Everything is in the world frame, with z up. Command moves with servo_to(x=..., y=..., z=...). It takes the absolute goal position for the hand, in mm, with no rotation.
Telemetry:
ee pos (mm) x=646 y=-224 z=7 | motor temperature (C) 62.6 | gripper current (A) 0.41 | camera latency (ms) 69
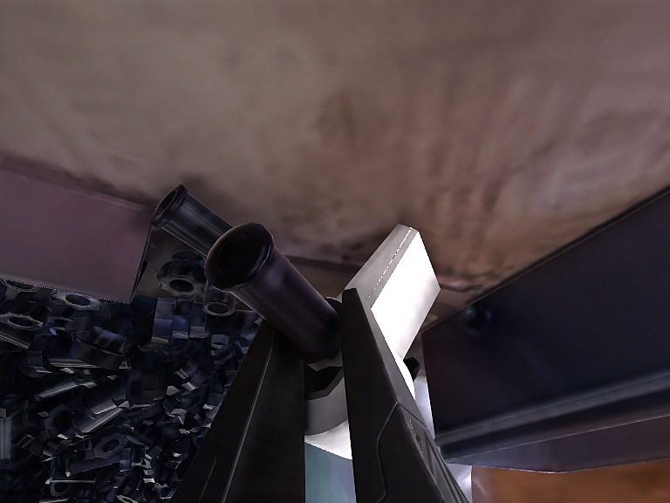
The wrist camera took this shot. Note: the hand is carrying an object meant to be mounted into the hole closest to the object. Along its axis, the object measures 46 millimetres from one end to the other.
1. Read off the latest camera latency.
69 ms
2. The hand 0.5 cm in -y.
servo_to(x=646, y=-229, z=7)
